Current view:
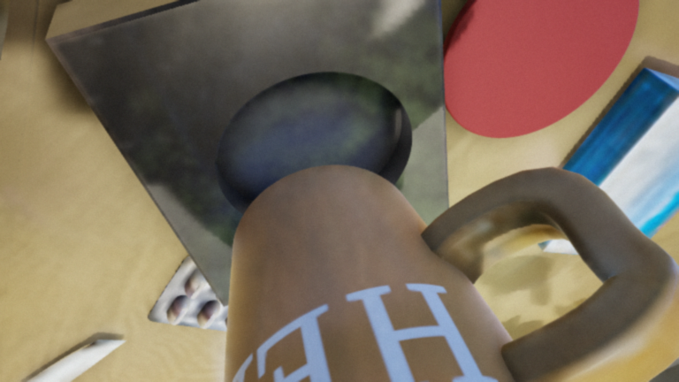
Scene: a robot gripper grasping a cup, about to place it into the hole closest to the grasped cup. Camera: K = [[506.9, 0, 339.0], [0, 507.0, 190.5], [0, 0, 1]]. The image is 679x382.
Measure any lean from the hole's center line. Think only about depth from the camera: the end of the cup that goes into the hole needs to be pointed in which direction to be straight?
Toward the camera
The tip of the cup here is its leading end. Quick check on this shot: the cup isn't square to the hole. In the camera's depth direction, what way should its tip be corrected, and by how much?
Toward the camera, 11°
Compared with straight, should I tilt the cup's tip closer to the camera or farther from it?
Closer to the camera.
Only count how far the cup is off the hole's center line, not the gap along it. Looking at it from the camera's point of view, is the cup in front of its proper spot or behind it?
behind
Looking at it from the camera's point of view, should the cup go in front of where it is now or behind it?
front
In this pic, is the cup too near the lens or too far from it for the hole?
Too far
